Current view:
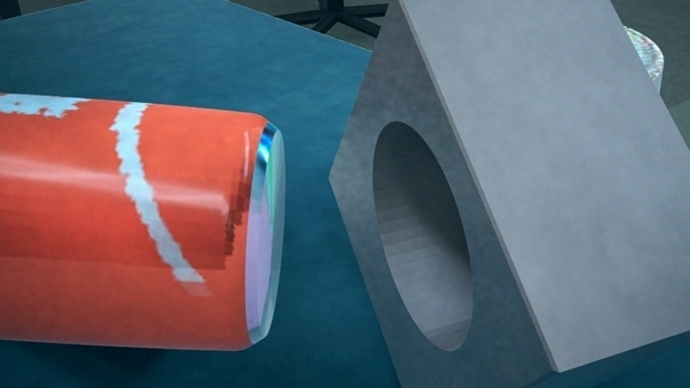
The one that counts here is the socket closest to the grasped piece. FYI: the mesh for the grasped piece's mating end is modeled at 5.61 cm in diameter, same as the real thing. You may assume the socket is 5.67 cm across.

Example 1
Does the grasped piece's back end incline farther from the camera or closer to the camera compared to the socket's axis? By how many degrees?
17.2° farther
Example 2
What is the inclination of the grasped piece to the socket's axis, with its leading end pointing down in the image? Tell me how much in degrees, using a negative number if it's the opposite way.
17.9
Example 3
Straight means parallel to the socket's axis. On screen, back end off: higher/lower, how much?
Higher, 17.9°
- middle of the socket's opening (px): [417, 236]
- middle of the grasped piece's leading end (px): [272, 233]
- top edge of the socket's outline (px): [388, 123]
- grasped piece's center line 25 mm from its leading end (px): [165, 225]
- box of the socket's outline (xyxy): [372, 121, 472, 350]
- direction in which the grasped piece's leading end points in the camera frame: [1.00, 0.06, -0.03]
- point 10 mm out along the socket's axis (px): [379, 246]
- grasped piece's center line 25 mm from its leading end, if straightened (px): [165, 259]
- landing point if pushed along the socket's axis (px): [409, 199]
